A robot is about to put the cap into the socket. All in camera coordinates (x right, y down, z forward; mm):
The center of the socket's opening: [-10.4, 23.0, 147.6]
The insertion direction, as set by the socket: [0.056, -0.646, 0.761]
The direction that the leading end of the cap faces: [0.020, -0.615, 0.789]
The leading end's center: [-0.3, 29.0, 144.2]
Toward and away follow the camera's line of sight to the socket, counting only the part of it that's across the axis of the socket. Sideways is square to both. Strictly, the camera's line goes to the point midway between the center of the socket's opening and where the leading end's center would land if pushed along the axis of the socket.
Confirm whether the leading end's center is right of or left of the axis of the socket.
right
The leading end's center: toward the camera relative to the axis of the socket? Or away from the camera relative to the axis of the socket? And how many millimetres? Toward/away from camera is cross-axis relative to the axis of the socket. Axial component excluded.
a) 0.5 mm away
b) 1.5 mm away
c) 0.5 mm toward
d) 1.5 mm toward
b
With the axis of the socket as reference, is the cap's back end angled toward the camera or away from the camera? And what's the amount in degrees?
3° toward
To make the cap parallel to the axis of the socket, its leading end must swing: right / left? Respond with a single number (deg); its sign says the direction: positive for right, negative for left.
2
